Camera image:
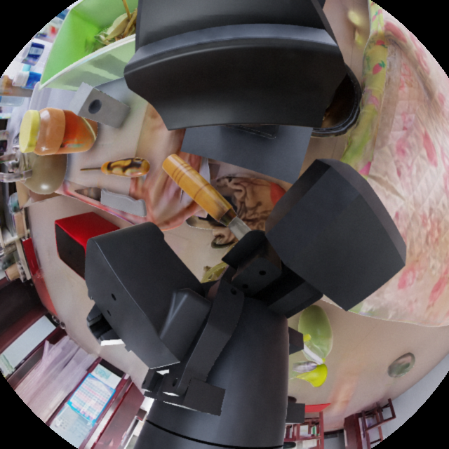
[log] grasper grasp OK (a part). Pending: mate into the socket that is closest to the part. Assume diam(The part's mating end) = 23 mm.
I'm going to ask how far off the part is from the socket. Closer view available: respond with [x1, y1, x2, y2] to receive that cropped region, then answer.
[30, 70, 220, 260]
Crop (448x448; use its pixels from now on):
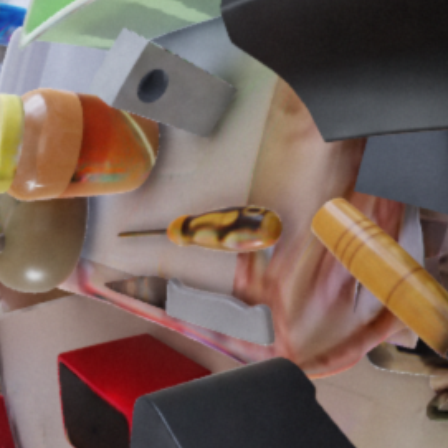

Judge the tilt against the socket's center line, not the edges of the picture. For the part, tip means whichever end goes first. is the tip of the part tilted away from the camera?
yes

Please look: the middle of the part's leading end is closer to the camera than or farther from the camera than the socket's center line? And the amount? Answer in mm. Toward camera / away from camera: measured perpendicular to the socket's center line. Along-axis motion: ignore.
closer, 3.6 mm

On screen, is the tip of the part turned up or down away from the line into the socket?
up

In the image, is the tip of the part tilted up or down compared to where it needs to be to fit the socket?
up
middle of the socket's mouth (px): [153, 86]
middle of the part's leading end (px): [329, 216]
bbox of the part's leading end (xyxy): [311, 197, 346, 234]
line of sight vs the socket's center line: 38°
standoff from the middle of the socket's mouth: 167.0 mm
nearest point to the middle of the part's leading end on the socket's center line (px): [333, 215]
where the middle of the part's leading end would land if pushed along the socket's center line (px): [148, 86]
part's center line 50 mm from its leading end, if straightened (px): [412, 279]
